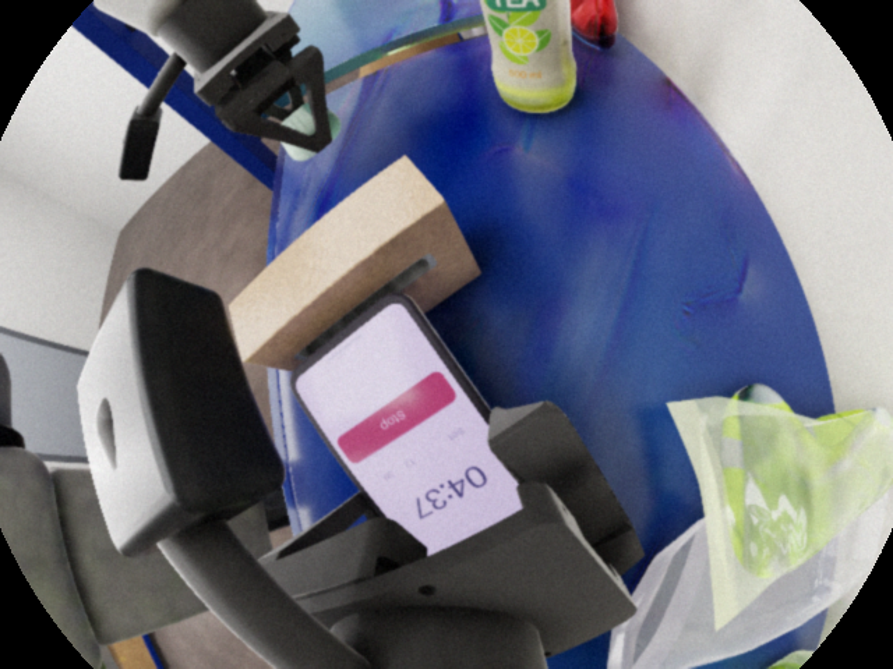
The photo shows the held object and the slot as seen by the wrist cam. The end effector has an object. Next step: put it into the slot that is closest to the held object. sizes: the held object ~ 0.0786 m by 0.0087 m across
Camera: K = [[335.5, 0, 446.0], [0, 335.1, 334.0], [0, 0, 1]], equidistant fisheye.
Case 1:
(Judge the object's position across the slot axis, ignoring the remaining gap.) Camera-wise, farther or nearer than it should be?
Nearer

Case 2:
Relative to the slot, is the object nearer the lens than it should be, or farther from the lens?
Nearer

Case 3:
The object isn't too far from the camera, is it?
No, it isn't.

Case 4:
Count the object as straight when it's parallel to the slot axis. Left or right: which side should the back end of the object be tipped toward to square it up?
Left

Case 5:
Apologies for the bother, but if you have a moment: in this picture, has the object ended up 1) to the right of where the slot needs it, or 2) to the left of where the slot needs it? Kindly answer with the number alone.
2

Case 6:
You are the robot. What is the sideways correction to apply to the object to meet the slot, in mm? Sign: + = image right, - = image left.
+15.1 mm

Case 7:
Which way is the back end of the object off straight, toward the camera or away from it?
Away from the camera, by 14°.

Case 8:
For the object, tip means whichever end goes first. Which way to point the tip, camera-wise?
Away from the camera.
